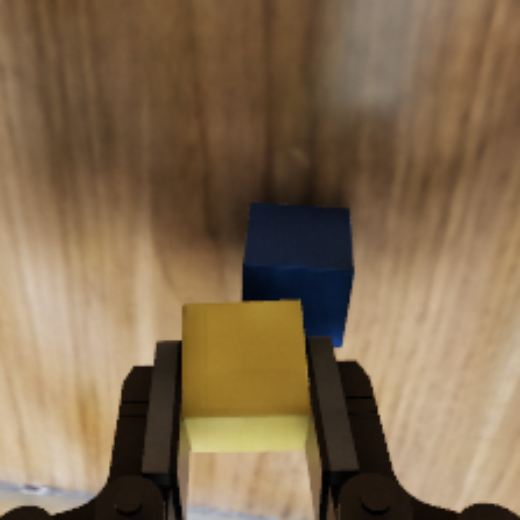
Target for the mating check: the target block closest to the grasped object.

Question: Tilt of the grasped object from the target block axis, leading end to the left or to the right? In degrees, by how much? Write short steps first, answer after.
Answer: Leading end at [241, 325]
20 mm back along its center line: [245, 409]
If it were straight, that would be at [234, 392]
The difference has a component of 11.5 px to the right
At about 4.68 px/mm, that's 11.5 / 4.68 = 2.5 mm
Its back end leans asin(2.5 / 20) = 7° that way, so its leading end points to the left
Answer: 7° left

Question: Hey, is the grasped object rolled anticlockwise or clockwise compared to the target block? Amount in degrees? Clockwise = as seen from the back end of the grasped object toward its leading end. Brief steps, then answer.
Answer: Across its leading end, its midline runs from [186, 327] to [297, 324]
Matched to the target block, that would run from [186, 326] to [297, 325]
So it's rolled about 2° anticlockwise
Answer: 2° anticlockwise

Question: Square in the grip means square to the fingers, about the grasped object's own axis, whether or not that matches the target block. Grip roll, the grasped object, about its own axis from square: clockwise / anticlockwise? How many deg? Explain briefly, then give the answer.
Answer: Across its leading end, its midline runs from [186, 327] to [297, 324]
Square in the fingers, that would run from [186, 327] to [297, 324]
So it's rolled about 0°
Answer: 0°

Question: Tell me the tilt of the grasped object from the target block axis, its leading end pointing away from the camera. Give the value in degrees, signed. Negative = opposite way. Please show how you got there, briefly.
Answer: If it were straight, the grasped object would be seen about 45° from end-on
It's seen about 65° from end-on
Its back end leans 65 - 45 = 20° further from the camera, so its leading end points nearer to the camera
Answer: -20
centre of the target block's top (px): [294, 308]
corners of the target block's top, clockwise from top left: [241, 263], [356, 272], [342, 350], [238, 340]
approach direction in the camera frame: [0.15, -0.62, 0.77]
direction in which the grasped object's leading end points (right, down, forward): [0.01, -0.85, 0.53]
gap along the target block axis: 6.7 mm
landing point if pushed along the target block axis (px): [244, 306]
